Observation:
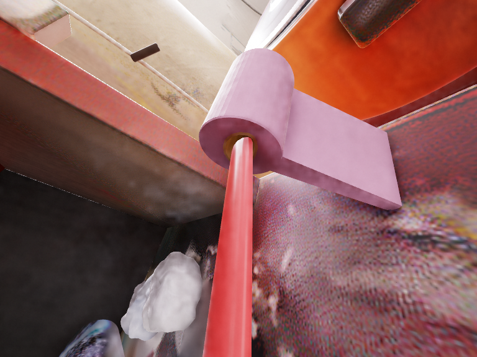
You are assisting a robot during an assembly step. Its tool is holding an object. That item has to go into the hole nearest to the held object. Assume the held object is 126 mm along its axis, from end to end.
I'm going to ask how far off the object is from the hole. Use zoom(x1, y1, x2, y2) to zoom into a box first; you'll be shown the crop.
zoom(110, 70, 360, 320)
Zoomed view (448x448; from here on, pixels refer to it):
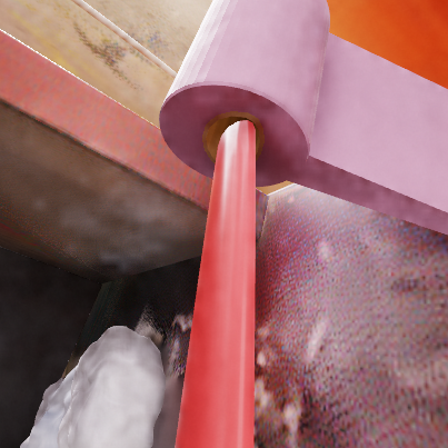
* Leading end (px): [235, 144]
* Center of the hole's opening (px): [231, 145]
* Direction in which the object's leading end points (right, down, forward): [0.06, -0.77, 0.63]
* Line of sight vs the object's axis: 41.9°
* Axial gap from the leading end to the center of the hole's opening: 4.0 mm
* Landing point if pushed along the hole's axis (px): [240, 129]
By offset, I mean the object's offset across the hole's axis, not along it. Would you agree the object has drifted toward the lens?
Yes
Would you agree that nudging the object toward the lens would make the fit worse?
Yes
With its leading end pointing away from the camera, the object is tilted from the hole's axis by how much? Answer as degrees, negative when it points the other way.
11.5
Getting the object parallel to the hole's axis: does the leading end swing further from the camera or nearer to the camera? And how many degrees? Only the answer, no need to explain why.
Nearer, 11.5°
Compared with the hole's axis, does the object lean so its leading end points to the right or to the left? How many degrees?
Left, 8.8°
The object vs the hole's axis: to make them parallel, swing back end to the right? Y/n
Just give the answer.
No
